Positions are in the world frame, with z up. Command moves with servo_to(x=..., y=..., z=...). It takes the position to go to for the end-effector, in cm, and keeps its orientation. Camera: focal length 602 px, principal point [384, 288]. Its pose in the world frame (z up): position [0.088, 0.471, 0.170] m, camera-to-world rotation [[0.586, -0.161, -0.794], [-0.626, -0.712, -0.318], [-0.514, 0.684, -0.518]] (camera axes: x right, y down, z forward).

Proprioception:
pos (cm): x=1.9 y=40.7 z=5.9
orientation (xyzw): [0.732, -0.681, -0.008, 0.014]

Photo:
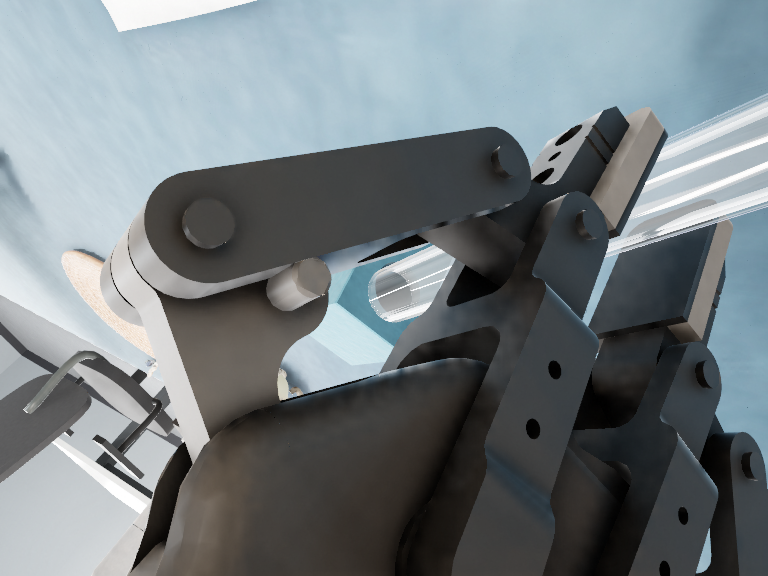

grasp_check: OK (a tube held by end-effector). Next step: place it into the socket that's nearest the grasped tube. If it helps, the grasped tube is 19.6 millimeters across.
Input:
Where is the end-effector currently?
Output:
x=1.9 y=40.7 z=5.9
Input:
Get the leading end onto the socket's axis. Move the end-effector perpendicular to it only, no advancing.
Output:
servo_to(x=1.9, y=40.5, z=5.4)
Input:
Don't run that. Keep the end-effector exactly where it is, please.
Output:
servo_to(x=1.9, y=40.7, z=5.9)
